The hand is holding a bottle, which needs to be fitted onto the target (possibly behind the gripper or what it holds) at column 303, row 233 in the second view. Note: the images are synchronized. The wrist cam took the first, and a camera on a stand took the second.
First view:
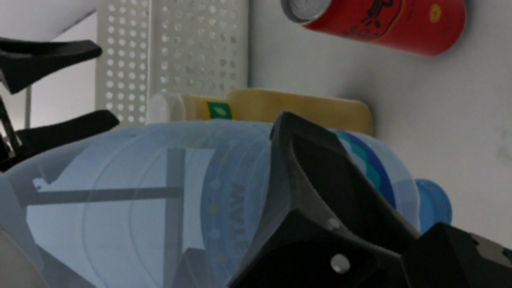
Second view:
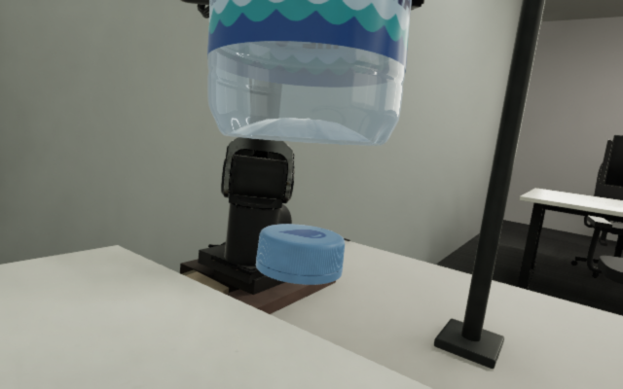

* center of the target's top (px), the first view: [405, 212]
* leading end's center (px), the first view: [362, 208]
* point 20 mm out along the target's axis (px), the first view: [378, 214]
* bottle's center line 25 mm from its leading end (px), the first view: [322, 211]
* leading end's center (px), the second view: [302, 140]
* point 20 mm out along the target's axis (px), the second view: [309, 178]
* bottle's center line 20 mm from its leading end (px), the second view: [306, 81]
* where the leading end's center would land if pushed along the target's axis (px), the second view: [292, 233]
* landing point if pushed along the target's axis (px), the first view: [409, 205]
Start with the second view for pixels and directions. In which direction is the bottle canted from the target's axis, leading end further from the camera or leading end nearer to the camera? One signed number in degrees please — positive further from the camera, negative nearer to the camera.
-1.6
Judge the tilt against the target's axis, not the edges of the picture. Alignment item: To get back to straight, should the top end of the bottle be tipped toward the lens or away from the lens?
The top end should be tipped 1.6° toward the lens.
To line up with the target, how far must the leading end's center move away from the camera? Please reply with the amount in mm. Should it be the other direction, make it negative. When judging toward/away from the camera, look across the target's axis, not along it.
1.8
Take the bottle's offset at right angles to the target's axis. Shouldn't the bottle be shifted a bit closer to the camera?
No
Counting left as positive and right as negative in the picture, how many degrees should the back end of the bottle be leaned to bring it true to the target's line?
-2.8°
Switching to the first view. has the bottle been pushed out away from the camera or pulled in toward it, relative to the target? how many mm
pulled in toward the camera, 2.8 mm
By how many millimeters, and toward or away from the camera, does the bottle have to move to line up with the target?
2.8 mm away from the camera.
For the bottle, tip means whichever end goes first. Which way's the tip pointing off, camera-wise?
Away from the camera.
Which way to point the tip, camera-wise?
Toward the camera.
